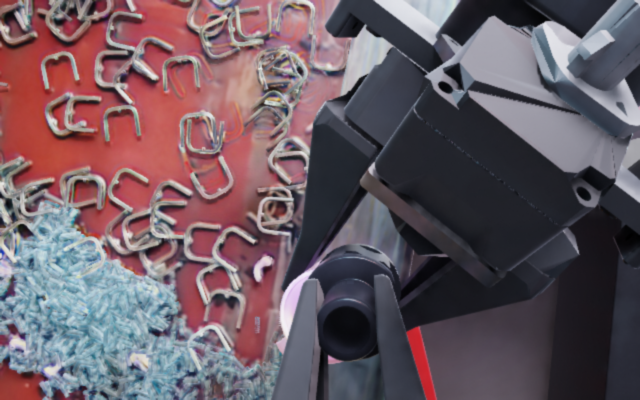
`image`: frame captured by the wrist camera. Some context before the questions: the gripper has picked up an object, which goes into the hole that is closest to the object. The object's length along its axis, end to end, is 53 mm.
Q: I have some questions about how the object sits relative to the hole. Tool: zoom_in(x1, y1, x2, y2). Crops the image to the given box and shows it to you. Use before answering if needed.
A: zoom_in(180, 130, 450, 400)
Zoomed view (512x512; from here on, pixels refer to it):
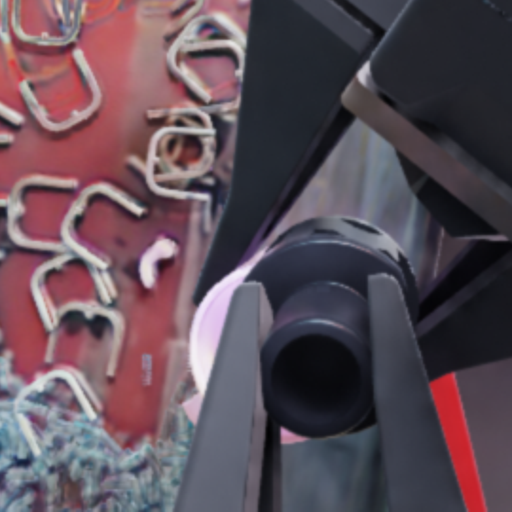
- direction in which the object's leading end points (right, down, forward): [0.11, -0.02, 0.99]
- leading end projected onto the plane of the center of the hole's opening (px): [335, 294]
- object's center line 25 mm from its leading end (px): [327, 328]
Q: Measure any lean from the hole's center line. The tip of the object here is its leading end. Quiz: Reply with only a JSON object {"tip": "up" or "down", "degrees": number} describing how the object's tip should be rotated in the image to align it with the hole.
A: {"tip": "down", "degrees": 3.0}
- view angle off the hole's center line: 11.5°
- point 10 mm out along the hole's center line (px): [272, 363]
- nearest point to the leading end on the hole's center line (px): [276, 356]
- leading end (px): [334, 297]
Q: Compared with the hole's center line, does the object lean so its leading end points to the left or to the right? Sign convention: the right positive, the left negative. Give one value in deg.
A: -0.2
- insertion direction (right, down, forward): [0.11, 0.03, 0.99]
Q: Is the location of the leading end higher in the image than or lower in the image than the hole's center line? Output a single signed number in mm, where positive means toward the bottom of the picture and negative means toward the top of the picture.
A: -9.9
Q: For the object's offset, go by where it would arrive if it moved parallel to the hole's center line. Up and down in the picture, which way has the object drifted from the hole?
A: Up
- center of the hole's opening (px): [278, 352]
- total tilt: 3.0°
